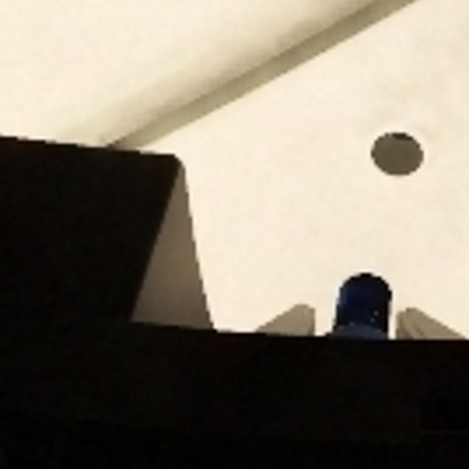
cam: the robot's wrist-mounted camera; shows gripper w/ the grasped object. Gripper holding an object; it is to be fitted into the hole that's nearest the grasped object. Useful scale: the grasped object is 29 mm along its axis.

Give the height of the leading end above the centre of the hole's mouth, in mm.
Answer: 28.9 mm
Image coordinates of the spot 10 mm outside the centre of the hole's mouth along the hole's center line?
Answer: [390, 182]
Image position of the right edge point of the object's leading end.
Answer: [391, 298]
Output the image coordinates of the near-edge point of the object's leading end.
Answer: [370, 271]
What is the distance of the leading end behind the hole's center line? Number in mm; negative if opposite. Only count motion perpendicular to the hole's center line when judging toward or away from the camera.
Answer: 10.2
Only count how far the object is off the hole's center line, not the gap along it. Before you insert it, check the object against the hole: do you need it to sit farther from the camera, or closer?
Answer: Closer
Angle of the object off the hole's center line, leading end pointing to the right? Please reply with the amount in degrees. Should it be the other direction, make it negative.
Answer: -2.9
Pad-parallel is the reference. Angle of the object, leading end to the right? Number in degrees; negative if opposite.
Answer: 3.7
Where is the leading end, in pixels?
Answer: [365, 293]
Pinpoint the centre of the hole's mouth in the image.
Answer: [397, 154]
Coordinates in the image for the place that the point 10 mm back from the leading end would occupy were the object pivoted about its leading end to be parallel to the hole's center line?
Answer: [356, 330]
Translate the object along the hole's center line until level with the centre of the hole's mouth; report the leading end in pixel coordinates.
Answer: [387, 202]
